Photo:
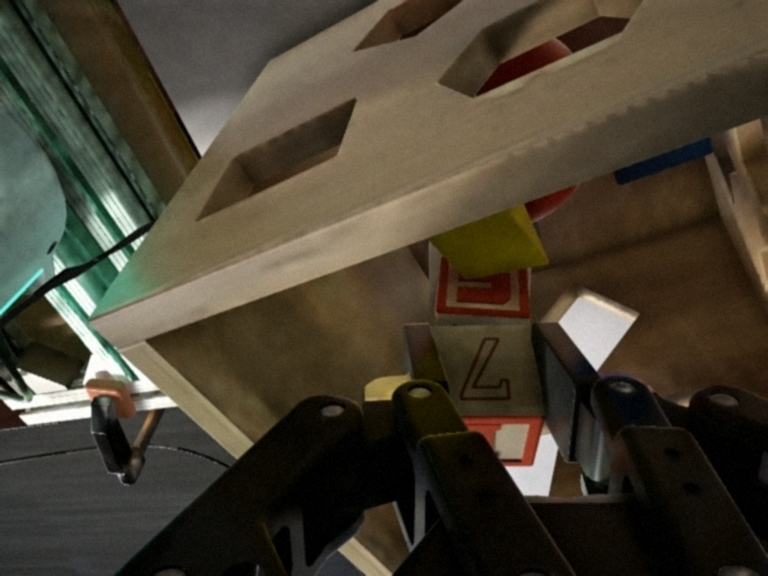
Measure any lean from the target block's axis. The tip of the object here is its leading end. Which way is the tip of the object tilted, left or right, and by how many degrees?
Left, 5 degrees
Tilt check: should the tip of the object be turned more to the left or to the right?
right
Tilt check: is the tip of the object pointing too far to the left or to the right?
left
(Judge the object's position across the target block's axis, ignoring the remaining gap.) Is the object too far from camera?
No
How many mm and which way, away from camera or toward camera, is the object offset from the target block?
10 mm toward the camera.
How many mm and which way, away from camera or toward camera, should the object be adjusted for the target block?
10 mm away from the camera.
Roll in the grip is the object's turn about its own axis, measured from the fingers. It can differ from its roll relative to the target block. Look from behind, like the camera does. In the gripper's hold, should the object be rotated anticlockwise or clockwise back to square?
It should be rotated clockwise by 5 degrees.
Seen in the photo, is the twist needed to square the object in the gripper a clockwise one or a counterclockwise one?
It's a clockwise twist.
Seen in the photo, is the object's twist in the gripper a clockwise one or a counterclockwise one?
It's a counterclockwise twist.
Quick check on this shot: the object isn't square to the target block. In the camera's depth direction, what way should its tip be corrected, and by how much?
Away from the camera, 9°
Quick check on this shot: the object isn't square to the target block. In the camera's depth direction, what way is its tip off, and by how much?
Toward the camera, 9°
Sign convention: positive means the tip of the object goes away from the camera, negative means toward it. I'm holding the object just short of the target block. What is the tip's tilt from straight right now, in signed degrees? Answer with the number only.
-9
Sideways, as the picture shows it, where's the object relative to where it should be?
Too far left
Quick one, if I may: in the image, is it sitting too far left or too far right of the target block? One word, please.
left
